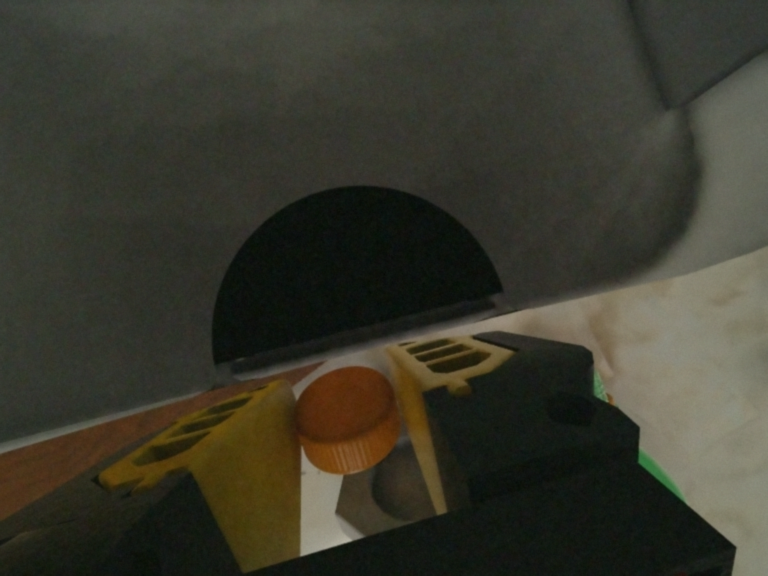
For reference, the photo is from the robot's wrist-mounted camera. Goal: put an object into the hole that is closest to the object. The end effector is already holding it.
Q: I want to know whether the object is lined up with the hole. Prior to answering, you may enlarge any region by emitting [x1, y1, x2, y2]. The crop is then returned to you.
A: [250, 256, 570, 576]
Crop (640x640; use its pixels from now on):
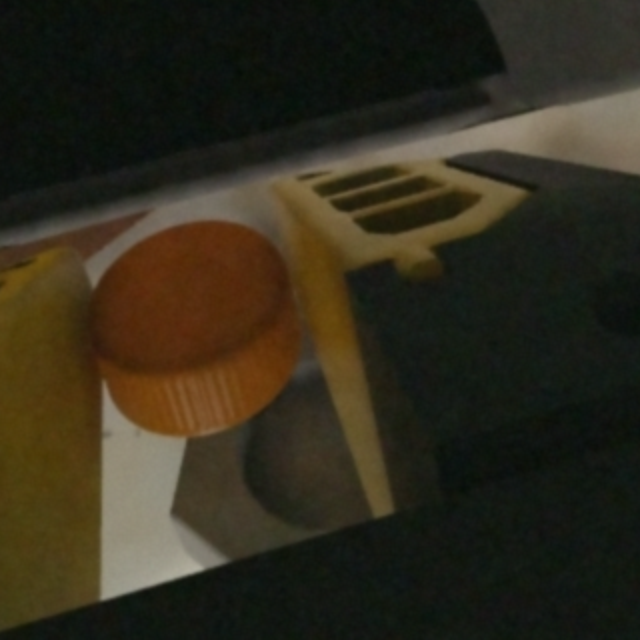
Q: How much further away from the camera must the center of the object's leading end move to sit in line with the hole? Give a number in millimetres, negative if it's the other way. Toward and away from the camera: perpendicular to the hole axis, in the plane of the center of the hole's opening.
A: 1.1
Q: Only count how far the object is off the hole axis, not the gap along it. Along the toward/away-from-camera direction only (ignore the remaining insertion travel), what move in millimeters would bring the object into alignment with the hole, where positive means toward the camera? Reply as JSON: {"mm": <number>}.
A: {"mm": -1.1}
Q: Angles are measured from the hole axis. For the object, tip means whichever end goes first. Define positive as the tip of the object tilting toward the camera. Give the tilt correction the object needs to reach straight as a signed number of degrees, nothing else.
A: -4
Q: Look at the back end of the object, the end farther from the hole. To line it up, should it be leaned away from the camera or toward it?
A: Toward it
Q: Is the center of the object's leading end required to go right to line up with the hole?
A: yes
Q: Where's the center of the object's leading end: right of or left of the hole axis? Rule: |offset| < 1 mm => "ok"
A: left
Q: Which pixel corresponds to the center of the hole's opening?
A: (322,435)
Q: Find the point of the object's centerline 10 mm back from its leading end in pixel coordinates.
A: (189,298)
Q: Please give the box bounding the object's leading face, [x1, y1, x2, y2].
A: [106, 273, 303, 438]
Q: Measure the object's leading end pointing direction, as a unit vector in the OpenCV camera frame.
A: [0.18, 0.87, 0.46]
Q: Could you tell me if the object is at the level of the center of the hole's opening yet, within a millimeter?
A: no
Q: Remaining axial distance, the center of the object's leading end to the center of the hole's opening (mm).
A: 33.4 mm
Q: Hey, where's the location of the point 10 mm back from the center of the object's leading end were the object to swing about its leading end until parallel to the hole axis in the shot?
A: (190,301)
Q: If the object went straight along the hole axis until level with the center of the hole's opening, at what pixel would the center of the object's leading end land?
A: (243,468)
